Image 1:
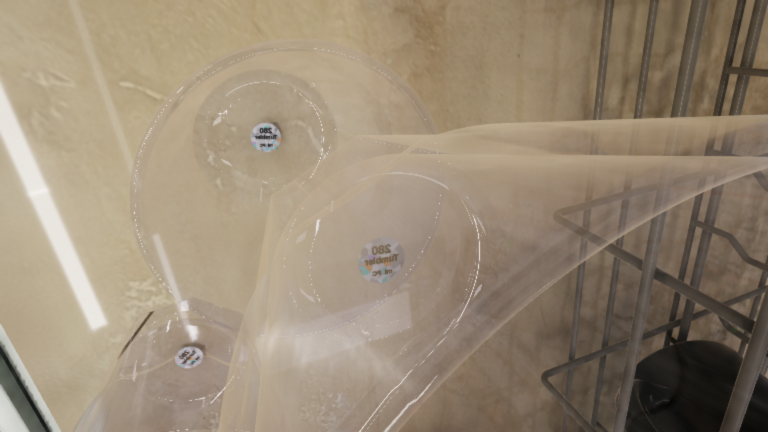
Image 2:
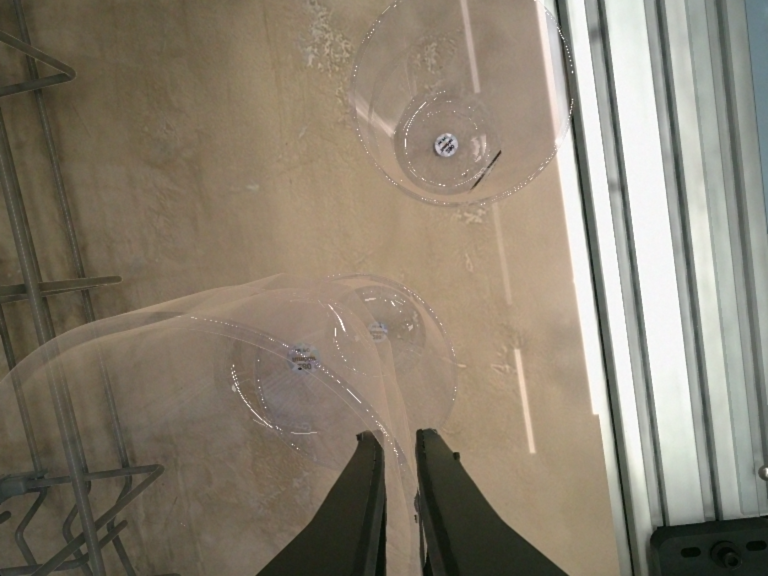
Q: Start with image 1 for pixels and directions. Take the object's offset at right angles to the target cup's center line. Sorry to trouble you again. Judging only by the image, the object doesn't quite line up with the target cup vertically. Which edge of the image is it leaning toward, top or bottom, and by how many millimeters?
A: Bottom, 11.9 mm
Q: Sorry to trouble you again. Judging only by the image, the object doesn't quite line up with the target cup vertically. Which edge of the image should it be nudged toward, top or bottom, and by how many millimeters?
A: Top, 11.9 mm
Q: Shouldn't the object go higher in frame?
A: Yes
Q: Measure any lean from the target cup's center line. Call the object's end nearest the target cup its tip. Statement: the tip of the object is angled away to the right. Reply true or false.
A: true
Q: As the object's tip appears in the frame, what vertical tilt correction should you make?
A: Tip tilted up
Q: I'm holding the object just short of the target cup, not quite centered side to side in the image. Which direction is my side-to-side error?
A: Rightward.
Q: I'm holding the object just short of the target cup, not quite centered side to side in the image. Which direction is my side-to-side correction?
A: Leftward.
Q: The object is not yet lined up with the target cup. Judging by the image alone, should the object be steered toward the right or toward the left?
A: Toward the left
